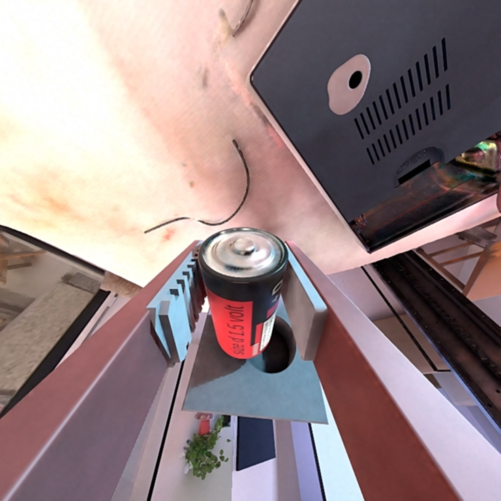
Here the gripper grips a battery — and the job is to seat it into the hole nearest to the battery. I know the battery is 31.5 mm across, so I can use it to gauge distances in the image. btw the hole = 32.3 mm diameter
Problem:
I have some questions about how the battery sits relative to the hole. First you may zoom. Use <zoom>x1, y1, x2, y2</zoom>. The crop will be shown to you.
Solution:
<zoom>150, 190, 390, 430</zoom>
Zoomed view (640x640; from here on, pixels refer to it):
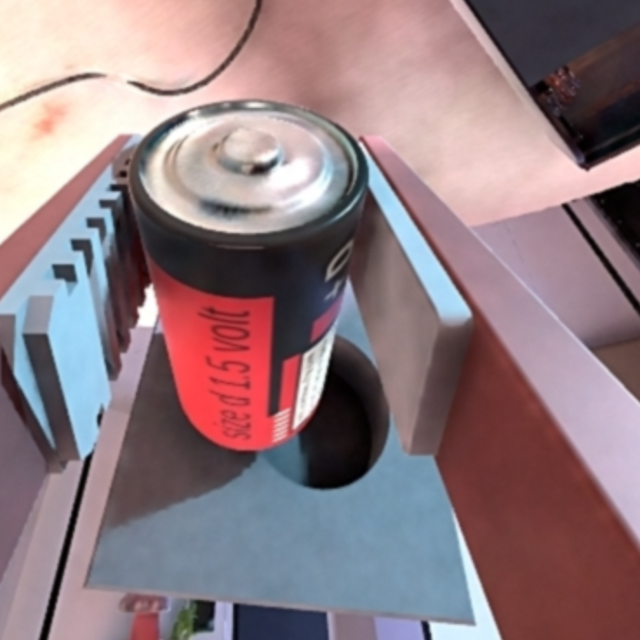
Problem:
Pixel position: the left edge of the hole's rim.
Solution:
[247, 389]
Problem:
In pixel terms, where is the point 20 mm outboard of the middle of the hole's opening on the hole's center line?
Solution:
[326, 365]
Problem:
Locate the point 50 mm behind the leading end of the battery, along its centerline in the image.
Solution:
[249, 196]
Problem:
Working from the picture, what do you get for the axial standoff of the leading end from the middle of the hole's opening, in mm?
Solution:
9.5 mm
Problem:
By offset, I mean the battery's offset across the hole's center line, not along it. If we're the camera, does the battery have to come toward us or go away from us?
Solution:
toward us
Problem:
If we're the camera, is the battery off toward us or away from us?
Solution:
away from us
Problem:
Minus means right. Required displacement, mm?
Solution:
-15.3 mm
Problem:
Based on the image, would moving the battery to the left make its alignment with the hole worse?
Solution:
Yes
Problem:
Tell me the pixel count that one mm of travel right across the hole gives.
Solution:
4.5
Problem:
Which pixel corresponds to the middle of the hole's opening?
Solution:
[317, 399]
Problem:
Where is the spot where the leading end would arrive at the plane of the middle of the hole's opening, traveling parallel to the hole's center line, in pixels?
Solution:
[251, 383]
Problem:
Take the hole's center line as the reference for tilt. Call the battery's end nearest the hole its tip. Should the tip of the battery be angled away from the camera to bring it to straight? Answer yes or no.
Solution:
yes
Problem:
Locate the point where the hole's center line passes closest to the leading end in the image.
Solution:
[321, 384]
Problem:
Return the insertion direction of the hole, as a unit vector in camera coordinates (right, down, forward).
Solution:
[-0.01, 0.73, 0.68]
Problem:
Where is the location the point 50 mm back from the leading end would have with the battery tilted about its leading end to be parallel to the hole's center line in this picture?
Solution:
[242, 223]
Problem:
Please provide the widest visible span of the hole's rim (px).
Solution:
162 px
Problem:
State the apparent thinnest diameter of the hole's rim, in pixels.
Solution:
140 px
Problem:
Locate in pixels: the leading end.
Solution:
[250, 367]
